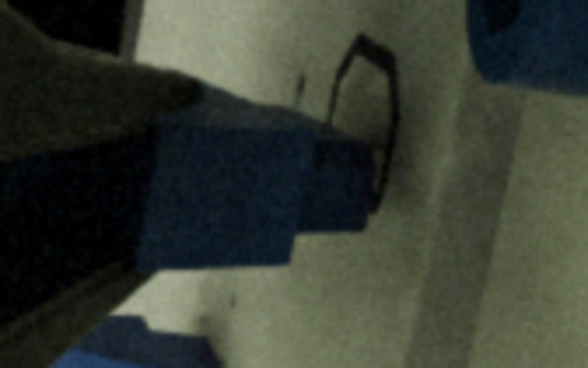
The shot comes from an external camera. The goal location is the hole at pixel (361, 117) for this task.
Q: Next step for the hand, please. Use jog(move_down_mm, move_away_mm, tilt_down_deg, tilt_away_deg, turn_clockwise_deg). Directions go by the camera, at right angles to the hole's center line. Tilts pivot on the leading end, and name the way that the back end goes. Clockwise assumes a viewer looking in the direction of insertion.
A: jog(-5.1, 12.1, -6, 26, 0)

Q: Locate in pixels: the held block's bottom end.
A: x=316, y=164

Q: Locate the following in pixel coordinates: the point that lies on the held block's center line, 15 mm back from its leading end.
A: x=187, y=163

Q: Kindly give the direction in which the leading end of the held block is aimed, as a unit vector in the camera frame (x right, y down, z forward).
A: [0.71, 0.02, 0.71]

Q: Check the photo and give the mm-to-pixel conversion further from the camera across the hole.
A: 2.9

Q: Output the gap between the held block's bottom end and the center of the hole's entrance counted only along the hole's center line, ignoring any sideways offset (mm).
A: 7

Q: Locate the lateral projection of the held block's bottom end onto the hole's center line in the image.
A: x=291, y=106

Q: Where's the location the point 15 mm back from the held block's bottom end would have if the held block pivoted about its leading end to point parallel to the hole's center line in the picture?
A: x=158, y=141

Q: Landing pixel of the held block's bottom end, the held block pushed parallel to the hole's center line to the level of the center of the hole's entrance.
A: x=390, y=174

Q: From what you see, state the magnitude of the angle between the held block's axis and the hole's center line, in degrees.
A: 26
